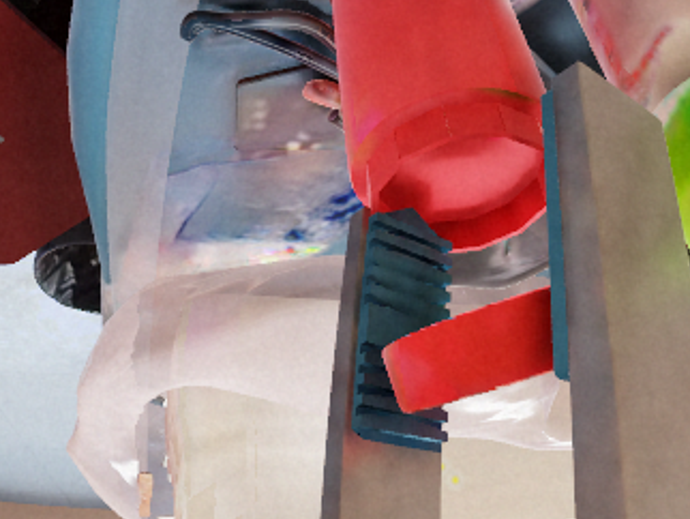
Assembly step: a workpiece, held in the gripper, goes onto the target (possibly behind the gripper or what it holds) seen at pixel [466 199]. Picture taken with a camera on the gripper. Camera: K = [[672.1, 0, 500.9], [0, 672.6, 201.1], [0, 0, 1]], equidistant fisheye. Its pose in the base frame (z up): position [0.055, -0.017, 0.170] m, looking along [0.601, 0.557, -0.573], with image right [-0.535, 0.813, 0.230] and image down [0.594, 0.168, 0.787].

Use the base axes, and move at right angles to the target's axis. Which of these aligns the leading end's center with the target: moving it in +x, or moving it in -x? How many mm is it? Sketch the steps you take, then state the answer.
Move right ≈ -2.6 mm, along [-0.64, 0.77, 0.00]
Move away from the camera ≈ 7.4 mm, along [0.77, 0.64, 0.00]
x: -2.6 × -0.64 + 7.4 × 0.77 = 7.4 mm
Answer: 7.4 mm +x

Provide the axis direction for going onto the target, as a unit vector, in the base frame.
[0.00, 0.00, -1.00]

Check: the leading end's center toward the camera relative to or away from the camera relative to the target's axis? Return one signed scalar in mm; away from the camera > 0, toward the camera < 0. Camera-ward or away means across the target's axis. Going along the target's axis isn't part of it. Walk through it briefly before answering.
Leading end at x=510, y=310, target at x=466, y=199
Gap along the axis ≈ 31.1 mm
Pushed straight on, it lands at x=473, y=175
Its miss has a component of 21.5 px toward the camera
Scale that way ≈ 2.92 px/mm
Offset = 21.5 / 2.92 = 7.4 mm
Answer: -7.4

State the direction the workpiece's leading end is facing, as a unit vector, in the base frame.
[-0.24, -0.27, -0.93]

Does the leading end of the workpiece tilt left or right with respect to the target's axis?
Left

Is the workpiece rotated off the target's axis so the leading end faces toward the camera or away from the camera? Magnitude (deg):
21° toward

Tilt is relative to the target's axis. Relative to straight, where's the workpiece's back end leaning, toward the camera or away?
It's leaning away from the camera.

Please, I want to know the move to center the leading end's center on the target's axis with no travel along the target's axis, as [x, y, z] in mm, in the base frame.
[7.3, 2.7, 0.0]

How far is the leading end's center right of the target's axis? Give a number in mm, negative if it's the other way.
2.6

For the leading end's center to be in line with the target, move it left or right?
Left

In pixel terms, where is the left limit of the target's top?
x=372, y=224

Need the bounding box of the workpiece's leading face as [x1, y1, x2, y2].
[380, 264, 638, 350]

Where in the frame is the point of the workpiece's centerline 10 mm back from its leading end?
x=527, y=364

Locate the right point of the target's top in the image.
x=561, y=174

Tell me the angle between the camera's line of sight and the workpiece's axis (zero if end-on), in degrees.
85

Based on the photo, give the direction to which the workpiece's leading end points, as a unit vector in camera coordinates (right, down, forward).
[-0.31, -0.92, 0.24]

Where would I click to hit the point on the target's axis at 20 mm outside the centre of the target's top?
x=487, y=280
